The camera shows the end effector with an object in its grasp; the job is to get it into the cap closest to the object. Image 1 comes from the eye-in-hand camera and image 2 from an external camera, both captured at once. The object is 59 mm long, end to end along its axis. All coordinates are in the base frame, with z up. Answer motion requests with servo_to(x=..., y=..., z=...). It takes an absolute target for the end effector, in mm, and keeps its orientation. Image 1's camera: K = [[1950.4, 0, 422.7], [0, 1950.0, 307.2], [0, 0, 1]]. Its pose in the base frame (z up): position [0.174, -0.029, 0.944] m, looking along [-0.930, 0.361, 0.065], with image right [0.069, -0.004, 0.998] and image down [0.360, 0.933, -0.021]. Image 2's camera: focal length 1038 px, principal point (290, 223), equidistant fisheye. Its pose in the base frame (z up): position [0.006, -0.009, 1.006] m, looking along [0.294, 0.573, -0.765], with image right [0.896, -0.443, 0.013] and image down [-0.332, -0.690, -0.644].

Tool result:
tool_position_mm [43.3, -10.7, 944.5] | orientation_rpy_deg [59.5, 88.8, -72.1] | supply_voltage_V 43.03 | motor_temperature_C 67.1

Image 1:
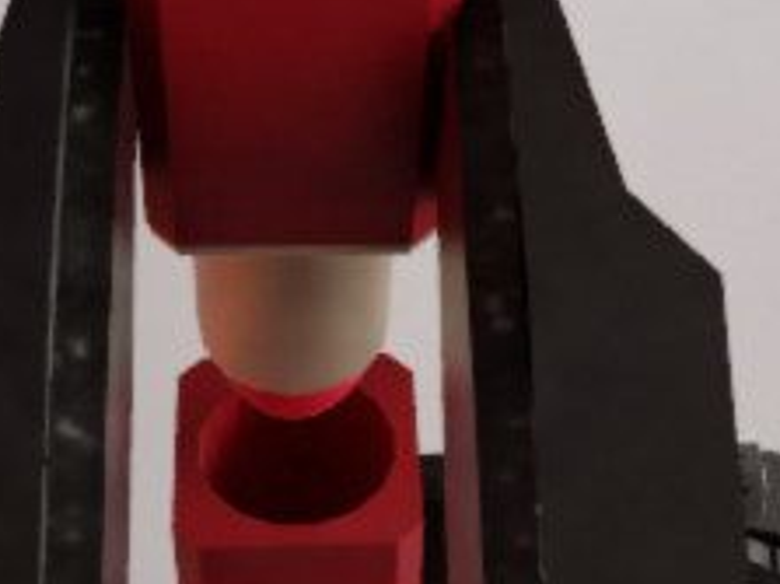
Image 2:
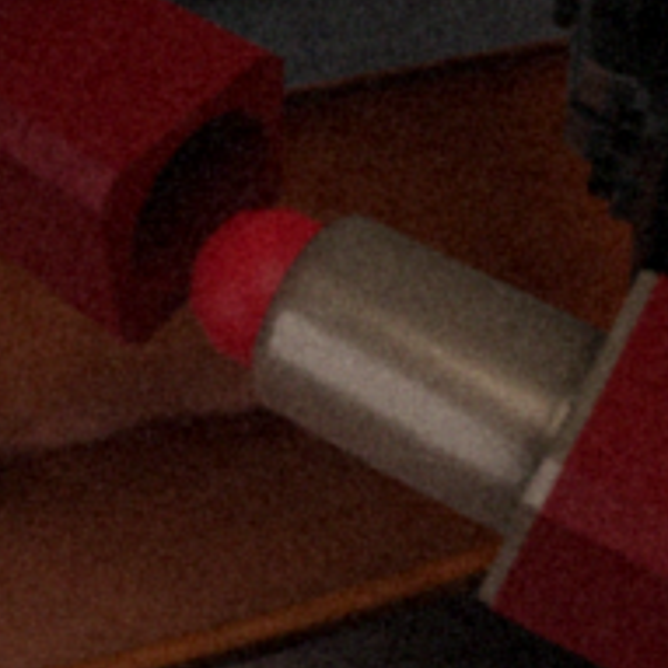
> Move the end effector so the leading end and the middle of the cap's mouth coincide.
servo_to(x=44.9, y=-5.8, z=944.7)
